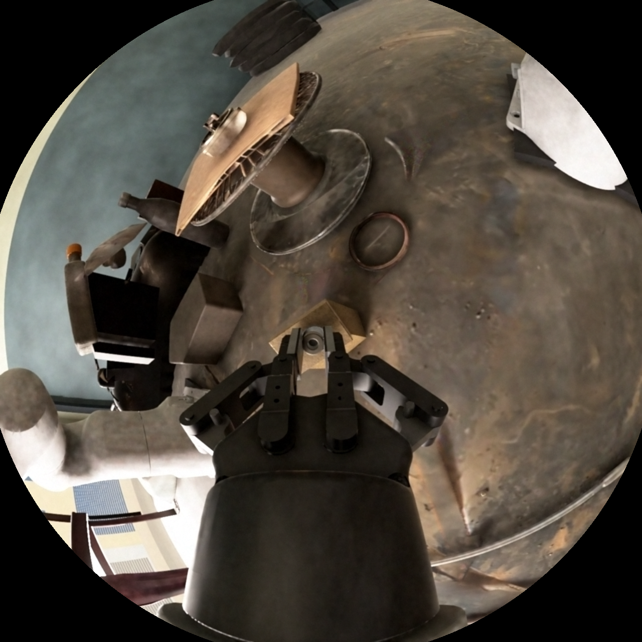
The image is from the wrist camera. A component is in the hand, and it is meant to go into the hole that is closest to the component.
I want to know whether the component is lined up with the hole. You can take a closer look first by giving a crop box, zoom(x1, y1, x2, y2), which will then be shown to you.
zoom(250, 290, 350, 390)
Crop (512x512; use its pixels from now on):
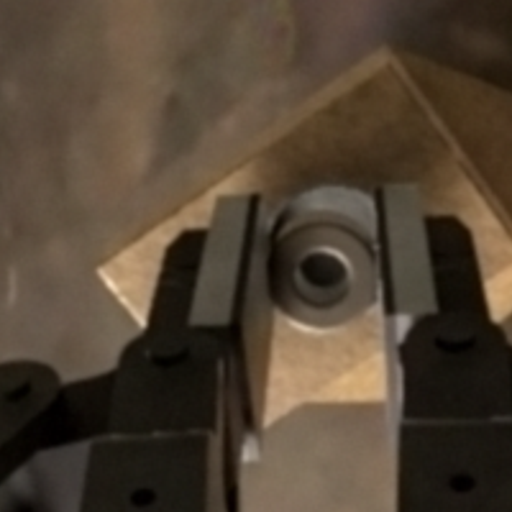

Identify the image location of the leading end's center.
x=324, y=262

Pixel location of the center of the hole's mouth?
x=335, y=252

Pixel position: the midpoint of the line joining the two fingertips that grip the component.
x=322, y=268

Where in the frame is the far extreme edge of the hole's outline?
x=330, y=315

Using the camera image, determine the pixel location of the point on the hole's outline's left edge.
x=266, y=247

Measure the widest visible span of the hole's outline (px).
137 px

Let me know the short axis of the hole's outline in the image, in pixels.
128 px

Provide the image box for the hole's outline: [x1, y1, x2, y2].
[266, 186, 403, 315]

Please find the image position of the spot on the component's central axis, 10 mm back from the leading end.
x=321, y=277

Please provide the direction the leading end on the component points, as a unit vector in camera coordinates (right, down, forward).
[0.00, -0.13, 0.99]

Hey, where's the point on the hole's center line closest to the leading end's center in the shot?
x=334, y=262

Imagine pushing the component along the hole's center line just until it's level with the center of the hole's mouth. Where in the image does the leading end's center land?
x=325, y=253

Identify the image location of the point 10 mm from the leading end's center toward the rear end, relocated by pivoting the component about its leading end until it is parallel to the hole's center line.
x=322, y=285

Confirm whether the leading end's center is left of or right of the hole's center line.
left

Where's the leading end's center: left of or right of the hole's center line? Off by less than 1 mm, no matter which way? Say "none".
left

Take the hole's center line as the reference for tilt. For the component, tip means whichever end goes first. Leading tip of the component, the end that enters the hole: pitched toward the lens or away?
Away
